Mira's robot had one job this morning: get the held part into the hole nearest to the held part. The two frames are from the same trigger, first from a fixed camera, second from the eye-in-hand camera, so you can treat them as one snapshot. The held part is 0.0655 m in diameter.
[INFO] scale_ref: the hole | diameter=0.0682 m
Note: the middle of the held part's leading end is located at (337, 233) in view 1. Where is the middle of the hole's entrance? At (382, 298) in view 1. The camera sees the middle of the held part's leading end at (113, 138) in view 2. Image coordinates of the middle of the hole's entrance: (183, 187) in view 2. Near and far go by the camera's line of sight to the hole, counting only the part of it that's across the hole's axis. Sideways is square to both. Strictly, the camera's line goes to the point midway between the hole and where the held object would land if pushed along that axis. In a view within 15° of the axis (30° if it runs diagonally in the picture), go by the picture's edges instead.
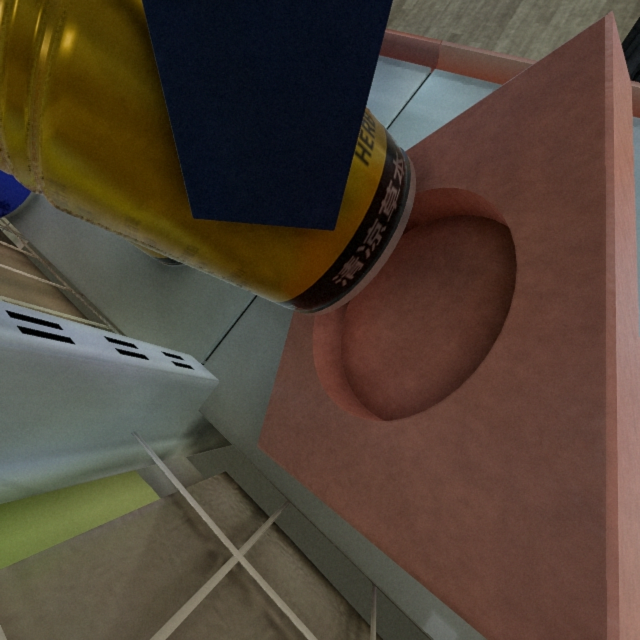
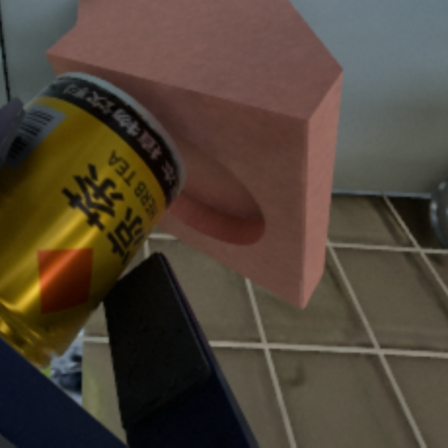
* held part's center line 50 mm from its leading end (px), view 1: (202, 139)
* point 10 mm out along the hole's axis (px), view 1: (357, 284)
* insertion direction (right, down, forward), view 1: [0.79, 0.32, 0.52]
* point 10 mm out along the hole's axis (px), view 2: (168, 205)
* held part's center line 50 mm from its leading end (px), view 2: (27, 236)
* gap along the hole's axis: 6.5 mm
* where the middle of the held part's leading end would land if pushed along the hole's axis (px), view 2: (123, 127)
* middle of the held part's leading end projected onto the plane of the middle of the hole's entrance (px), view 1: (350, 241)
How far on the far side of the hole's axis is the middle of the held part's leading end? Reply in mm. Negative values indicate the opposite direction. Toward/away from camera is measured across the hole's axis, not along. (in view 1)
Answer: 32.8
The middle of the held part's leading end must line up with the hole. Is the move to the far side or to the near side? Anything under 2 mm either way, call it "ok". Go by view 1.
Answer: near side
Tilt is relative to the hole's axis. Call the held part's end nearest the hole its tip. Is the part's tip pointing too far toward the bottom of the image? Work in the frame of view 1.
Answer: Yes
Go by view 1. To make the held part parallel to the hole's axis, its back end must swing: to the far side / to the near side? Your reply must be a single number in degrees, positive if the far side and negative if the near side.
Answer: 2
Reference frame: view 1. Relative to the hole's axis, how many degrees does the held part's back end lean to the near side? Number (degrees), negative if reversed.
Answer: 2
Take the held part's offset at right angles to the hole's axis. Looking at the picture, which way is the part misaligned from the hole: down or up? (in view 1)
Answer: Up
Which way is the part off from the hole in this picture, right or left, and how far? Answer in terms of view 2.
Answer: Left, 33.4 mm
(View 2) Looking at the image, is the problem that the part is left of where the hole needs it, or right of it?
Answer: It's left of it.
